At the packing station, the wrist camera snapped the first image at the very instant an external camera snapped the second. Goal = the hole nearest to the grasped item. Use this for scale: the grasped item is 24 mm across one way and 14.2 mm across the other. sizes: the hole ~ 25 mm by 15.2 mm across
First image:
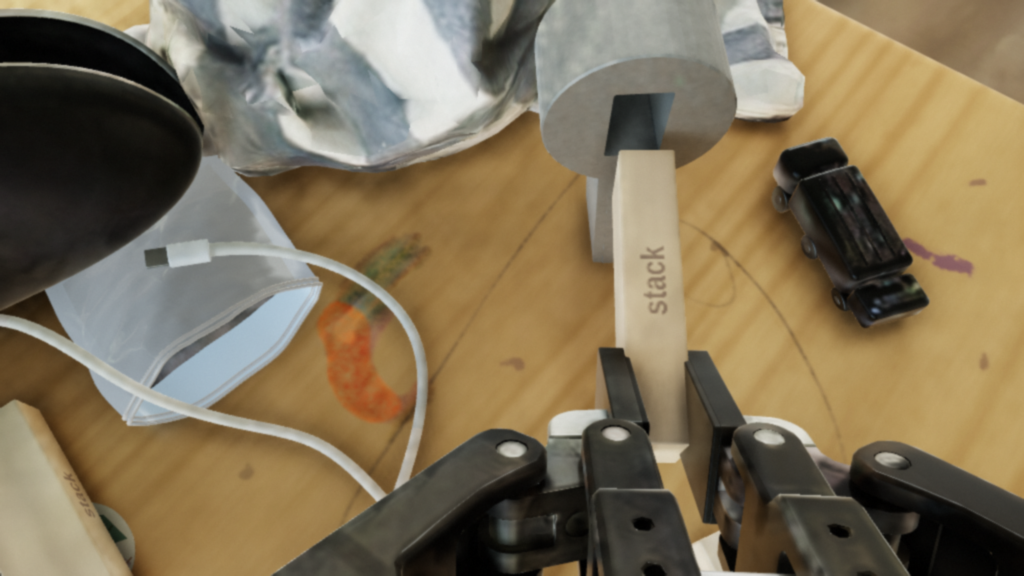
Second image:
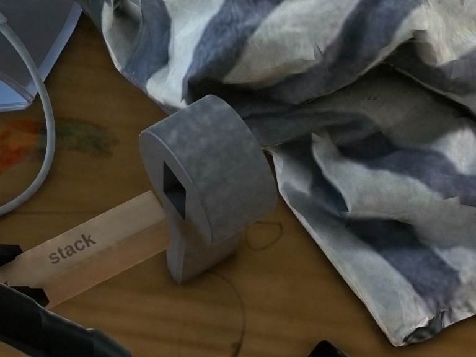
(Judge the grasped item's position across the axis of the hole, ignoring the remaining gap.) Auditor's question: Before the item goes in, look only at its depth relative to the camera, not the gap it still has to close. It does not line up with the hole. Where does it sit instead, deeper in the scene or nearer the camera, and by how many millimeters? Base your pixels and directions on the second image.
Deeper in the scene, 10.3 mm
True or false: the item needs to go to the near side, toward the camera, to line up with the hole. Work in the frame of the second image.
True
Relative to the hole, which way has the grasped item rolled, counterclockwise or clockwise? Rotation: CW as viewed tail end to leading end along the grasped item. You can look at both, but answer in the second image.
Counterclockwise
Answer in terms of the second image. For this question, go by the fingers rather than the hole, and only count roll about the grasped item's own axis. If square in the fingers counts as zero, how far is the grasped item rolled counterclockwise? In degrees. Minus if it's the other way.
2
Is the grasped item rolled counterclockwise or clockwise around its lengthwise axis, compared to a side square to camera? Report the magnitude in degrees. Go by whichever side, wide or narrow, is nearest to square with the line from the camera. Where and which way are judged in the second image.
Counterclockwise, 26 degrees
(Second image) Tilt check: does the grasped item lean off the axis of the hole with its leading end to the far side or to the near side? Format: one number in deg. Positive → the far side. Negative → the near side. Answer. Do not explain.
-4
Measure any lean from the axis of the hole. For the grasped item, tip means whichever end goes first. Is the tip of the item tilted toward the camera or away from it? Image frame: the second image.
toward
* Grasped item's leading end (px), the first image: [641, 174]
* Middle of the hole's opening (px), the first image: [637, 126]
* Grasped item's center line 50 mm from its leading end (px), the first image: [649, 348]
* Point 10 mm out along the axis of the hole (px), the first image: [642, 157]
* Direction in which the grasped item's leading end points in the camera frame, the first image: [0.03, -0.92, 0.39]
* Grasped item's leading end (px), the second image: [161, 218]
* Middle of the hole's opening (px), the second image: [174, 190]
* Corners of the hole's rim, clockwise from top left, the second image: [163, 159], [186, 190], [185, 221], [163, 191]
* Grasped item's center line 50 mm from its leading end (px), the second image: [42, 278]
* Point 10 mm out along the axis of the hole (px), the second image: [151, 203]
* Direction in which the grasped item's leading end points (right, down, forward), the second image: [0.87, -0.44, 0.24]
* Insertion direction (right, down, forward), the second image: [0.82, -0.48, 0.31]
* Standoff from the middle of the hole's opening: 6.9 mm
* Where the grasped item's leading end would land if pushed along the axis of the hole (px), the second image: [176, 209]
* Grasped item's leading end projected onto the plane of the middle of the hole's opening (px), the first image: [638, 153]
